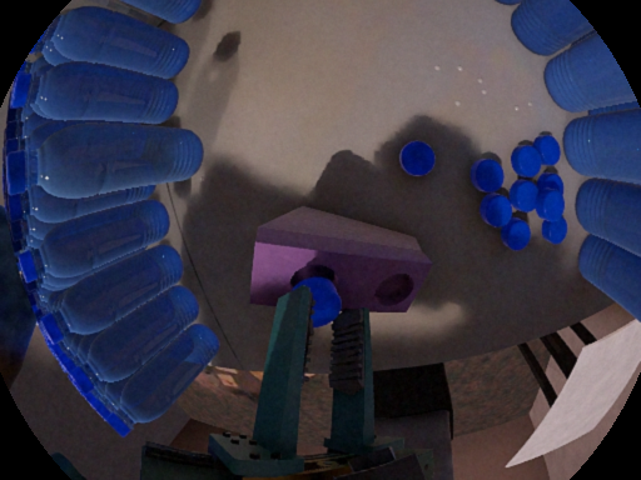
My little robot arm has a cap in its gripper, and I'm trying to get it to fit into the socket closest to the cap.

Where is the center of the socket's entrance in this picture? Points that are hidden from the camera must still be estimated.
(313,284)
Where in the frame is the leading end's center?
(312,296)
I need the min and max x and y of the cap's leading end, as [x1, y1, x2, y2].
[289, 277, 335, 313]
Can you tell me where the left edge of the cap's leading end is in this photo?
(289,302)
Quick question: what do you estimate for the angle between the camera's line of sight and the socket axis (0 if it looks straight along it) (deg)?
40
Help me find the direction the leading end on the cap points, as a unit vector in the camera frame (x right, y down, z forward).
[-0.27, -0.45, 0.85]
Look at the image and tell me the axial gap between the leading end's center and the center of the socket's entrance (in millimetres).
6.2
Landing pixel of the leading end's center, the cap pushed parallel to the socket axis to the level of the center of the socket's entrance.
(311,289)
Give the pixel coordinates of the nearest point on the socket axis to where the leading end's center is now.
(314,291)
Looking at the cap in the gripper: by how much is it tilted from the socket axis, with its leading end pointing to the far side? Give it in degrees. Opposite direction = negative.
+1
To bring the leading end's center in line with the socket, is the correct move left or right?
Right
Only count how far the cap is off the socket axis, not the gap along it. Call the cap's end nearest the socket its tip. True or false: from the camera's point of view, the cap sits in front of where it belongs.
False
